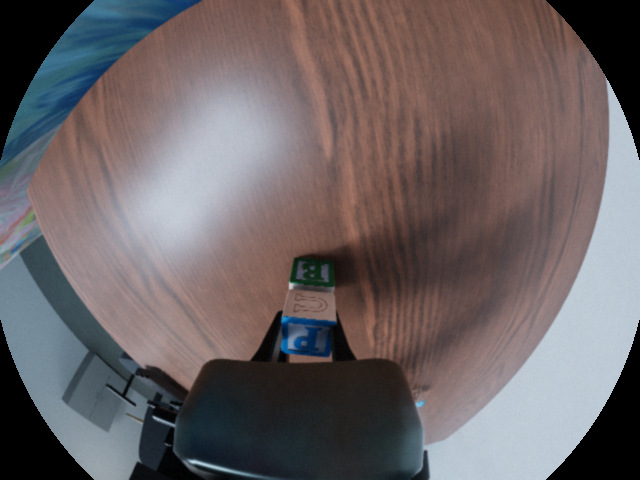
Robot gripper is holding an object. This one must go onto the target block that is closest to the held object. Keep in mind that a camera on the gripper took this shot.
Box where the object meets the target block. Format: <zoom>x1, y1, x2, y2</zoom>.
<zoom>260, 250, 380, 370</zoom>
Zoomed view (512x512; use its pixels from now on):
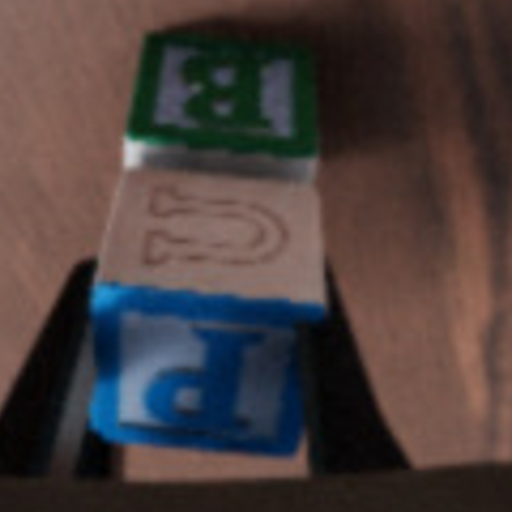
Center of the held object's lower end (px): (212, 251)
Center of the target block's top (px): (213, 216)
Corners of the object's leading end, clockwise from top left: (122, 162), (319, 182), (294, 329), (115, 311)
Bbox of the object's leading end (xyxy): [115, 162, 319, 329]
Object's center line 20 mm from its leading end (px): (205, 332)
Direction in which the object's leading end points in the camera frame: [0.01, -0.33, 0.94]
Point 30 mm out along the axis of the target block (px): (203, 362)
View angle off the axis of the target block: 45°
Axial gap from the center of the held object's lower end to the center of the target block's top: 5.1 mm
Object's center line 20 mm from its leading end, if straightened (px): (205, 348)
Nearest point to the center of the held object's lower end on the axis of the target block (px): (212, 238)
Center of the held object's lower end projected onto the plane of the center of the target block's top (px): (213, 229)

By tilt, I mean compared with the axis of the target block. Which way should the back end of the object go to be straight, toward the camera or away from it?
Away from the camera, by 10°.

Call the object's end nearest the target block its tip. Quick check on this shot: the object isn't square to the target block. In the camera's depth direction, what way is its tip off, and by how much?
Away from the camera, 10°

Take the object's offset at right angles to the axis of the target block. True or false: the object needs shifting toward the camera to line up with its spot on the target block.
True

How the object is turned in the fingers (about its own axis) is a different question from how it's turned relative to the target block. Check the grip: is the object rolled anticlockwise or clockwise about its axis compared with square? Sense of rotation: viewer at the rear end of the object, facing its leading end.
Clockwise

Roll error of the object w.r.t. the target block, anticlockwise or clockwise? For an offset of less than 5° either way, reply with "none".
none

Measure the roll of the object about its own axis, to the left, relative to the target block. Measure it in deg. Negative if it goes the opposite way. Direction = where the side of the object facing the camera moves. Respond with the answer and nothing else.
0
